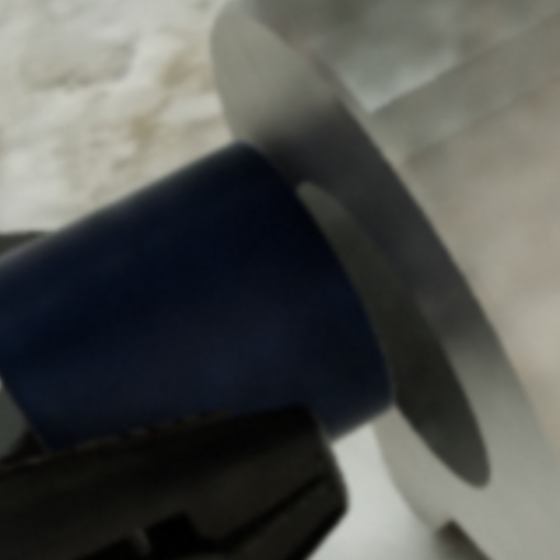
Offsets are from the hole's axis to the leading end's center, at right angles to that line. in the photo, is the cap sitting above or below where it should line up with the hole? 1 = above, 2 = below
1
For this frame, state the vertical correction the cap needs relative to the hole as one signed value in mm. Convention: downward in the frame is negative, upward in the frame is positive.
-7.5 mm
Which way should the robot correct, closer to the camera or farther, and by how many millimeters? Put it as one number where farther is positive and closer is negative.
-10.2 mm
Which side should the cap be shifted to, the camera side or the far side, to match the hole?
The camera side, 10.2 mm.
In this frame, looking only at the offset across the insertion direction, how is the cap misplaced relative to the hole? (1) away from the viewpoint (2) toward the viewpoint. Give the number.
1
